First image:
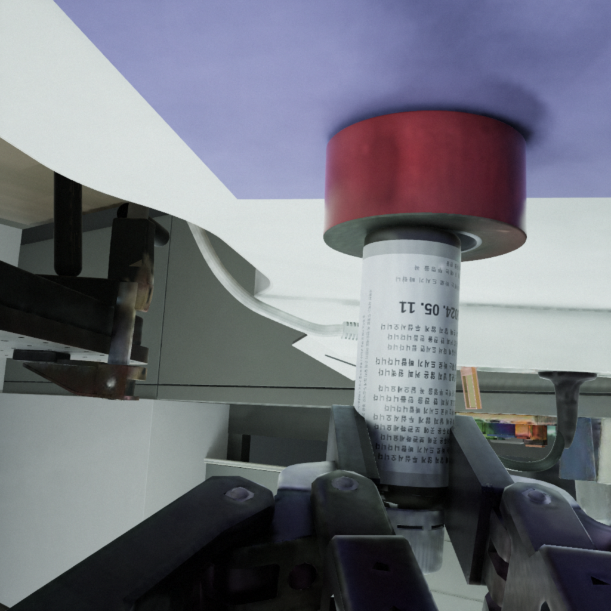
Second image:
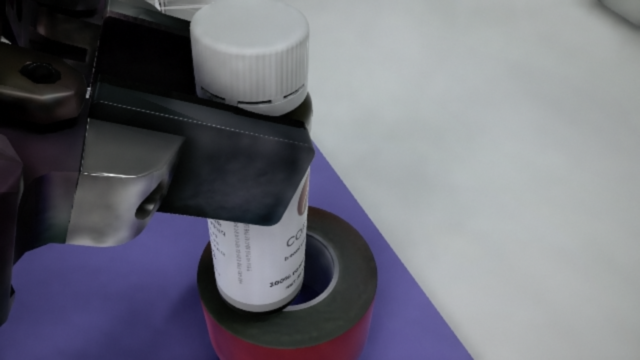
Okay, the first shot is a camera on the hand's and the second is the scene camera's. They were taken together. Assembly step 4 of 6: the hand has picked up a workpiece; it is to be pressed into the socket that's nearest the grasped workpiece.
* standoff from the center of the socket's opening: 0.5 mm
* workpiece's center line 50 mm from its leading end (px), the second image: (254, 144)
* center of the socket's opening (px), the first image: (422, 243)
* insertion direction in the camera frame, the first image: [0.05, -0.99, 0.15]
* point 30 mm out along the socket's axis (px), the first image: (419, 358)

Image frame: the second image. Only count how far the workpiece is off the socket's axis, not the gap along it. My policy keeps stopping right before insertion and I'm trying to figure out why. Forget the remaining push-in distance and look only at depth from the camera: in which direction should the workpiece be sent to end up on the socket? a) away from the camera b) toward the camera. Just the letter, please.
a

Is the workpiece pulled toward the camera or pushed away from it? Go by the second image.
pulled
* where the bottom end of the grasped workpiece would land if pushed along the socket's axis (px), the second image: (260, 282)

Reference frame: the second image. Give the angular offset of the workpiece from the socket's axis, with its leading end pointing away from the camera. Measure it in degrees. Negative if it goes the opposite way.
1

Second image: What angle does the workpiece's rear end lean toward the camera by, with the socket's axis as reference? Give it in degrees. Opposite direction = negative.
1
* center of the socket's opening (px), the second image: (287, 265)
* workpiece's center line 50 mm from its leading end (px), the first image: (402, 441)

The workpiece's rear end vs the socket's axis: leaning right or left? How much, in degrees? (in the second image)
right, 1°
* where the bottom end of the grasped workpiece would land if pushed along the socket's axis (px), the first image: (412, 234)
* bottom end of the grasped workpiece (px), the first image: (412, 236)
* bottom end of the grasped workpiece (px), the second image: (260, 281)
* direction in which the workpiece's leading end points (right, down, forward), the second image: [-0.06, 0.72, 0.69]

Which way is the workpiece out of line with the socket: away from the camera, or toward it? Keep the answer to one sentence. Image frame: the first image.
It is out of line toward the camera.
